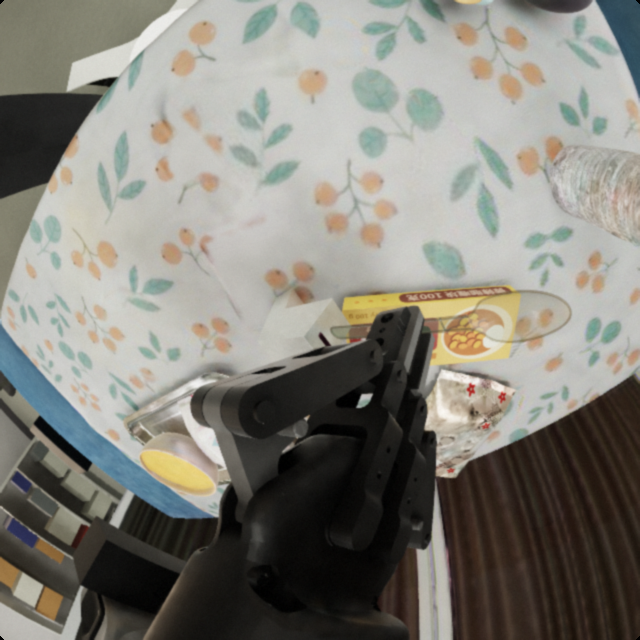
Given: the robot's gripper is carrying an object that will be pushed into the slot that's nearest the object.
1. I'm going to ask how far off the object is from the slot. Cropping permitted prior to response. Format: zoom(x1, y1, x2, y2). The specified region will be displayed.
zoom(300, 290, 400, 390)
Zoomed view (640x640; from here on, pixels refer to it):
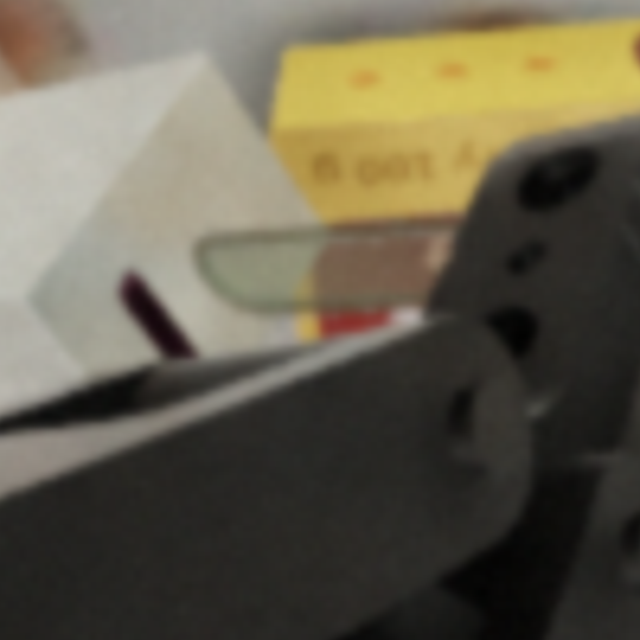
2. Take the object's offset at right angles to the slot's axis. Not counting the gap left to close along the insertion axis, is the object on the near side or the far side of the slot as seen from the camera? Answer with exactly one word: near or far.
far
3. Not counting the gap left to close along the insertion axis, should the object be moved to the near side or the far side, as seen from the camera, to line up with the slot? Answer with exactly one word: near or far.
near
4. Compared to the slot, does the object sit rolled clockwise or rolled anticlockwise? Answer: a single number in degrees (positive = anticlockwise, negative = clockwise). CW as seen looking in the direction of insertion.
+3
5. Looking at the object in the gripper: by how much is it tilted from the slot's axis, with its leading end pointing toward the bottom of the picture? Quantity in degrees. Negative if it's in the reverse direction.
-1
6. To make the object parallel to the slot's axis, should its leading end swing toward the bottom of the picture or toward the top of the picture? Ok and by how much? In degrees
down, 1°
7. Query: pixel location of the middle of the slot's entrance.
[164, 332]
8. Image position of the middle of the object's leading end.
[204, 278]
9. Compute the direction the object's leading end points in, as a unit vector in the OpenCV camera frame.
[-0.68, 0.09, 0.72]
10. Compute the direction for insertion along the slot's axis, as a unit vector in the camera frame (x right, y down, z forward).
[-0.67, 0.11, 0.73]
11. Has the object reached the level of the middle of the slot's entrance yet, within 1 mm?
yes
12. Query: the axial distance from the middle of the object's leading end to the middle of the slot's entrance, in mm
0 mm
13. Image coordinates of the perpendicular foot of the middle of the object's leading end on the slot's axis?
[165, 332]
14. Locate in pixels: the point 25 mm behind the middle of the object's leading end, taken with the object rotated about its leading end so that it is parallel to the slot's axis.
[406, 256]
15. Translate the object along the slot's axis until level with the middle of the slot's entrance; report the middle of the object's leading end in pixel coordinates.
[202, 278]
